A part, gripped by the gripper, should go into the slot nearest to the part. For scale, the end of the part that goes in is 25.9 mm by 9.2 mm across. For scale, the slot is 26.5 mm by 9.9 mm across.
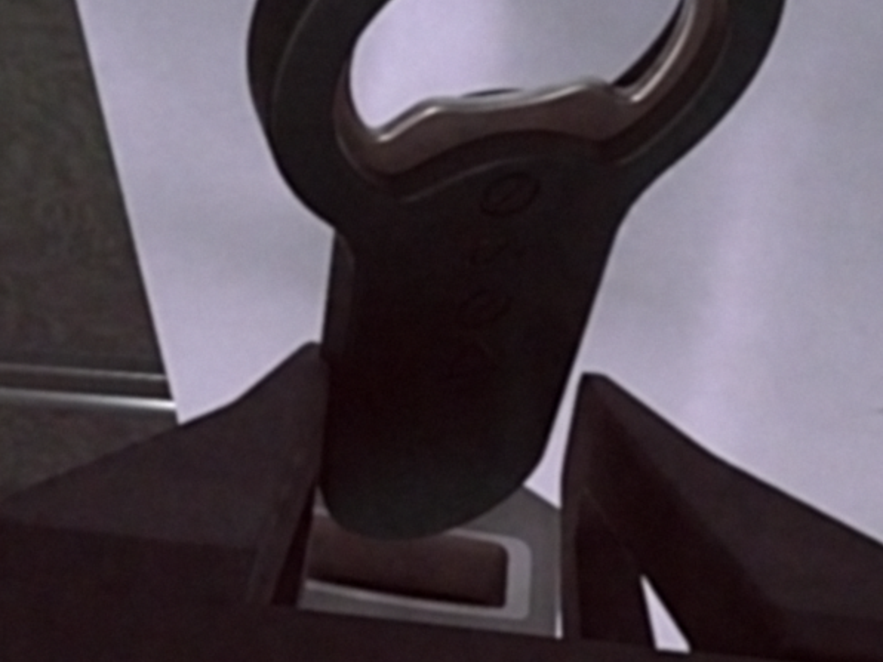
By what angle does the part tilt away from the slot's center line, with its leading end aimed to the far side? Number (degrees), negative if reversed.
-1
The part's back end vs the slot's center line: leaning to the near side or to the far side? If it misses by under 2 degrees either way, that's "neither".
neither
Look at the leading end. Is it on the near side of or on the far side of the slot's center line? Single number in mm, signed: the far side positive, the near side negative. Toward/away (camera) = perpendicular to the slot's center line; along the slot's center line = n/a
-1.8
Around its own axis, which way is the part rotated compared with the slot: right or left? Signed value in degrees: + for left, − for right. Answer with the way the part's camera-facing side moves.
-24
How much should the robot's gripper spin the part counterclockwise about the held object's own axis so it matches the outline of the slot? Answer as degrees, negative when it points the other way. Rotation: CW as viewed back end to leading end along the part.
-24
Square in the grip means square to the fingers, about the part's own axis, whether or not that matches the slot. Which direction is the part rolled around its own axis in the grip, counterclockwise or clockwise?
counterclockwise
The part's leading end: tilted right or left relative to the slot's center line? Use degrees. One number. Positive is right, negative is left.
+1
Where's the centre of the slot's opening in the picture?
[401, 561]
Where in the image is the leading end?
[413, 508]
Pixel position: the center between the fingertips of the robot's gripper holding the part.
[448, 408]
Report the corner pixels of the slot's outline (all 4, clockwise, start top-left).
[300, 510], [510, 543], [505, 613], [289, 580]
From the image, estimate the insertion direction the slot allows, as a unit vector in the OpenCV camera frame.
[-0.11, 0.65, 0.75]
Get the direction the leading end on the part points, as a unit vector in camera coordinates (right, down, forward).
[-0.10, 0.67, 0.74]
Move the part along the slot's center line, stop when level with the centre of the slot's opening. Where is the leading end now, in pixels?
[396, 573]
